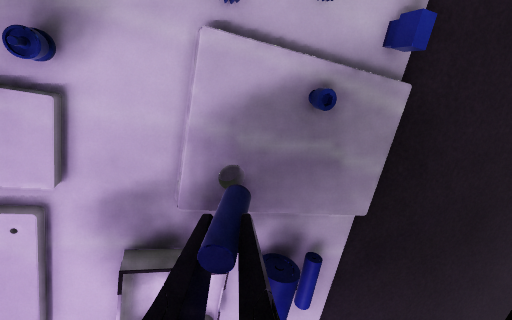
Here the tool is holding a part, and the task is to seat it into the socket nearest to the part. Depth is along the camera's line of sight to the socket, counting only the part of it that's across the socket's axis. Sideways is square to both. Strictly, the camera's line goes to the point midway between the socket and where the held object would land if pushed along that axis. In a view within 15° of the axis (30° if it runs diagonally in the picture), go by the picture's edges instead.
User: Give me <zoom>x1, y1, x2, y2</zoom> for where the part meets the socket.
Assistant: <zoom>170, 130, 320, 280</zoom>
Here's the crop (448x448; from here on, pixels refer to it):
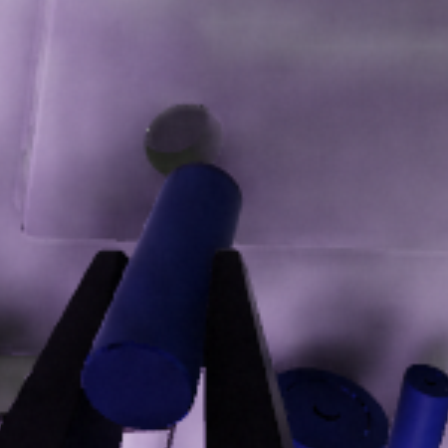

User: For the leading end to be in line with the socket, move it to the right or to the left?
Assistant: Right

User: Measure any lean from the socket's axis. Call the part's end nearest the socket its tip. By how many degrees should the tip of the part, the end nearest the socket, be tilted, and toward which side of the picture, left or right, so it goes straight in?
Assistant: 24° to the left

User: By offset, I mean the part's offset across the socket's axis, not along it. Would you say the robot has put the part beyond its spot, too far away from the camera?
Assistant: Yes

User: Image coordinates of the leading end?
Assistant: (202, 197)

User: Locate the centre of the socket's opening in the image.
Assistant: (184, 141)

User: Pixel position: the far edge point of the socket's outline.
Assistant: (201, 172)

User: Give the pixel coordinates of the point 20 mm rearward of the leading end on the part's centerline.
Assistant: (180, 259)

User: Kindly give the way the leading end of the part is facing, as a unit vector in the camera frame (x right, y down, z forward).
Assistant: [0.12, -0.41, 0.91]

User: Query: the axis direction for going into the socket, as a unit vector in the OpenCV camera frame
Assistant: [-0.30, -0.32, 0.90]

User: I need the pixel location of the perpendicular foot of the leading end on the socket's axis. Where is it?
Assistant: (203, 172)

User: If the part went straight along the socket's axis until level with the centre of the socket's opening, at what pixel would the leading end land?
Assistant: (184, 163)

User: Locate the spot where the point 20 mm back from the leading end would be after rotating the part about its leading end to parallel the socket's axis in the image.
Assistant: (229, 248)
